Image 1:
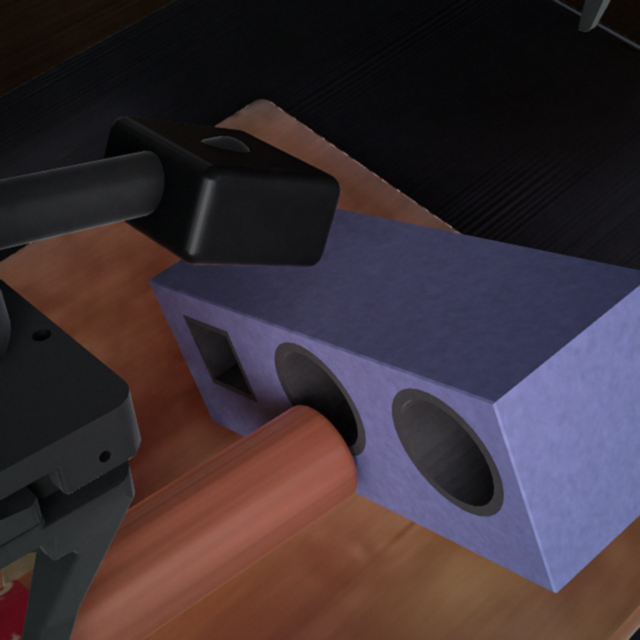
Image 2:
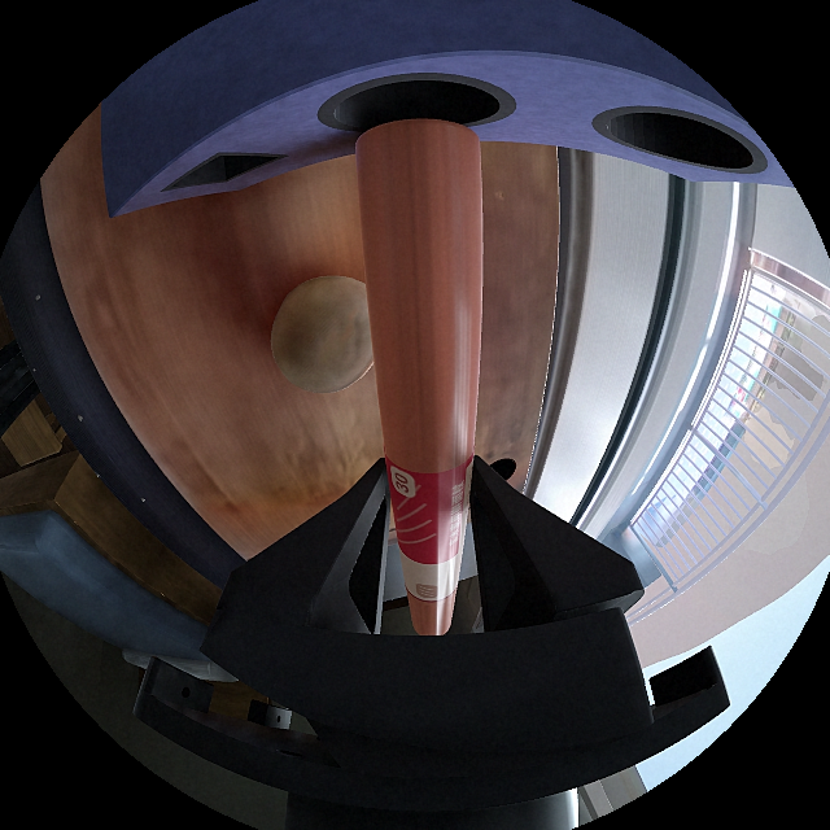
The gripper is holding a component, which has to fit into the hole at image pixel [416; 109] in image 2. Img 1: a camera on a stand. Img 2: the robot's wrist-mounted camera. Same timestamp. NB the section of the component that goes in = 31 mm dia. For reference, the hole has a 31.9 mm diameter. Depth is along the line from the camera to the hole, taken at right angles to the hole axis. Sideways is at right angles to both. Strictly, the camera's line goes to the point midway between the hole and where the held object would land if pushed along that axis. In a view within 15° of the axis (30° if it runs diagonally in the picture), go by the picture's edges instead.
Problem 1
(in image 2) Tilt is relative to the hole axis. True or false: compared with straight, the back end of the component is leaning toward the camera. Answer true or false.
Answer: true
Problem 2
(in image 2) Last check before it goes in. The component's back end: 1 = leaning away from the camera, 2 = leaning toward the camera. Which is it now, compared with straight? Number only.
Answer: 2
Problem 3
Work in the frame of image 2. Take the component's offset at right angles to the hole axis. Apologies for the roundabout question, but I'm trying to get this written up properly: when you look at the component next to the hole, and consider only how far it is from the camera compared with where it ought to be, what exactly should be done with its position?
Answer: Move it closer to the camera
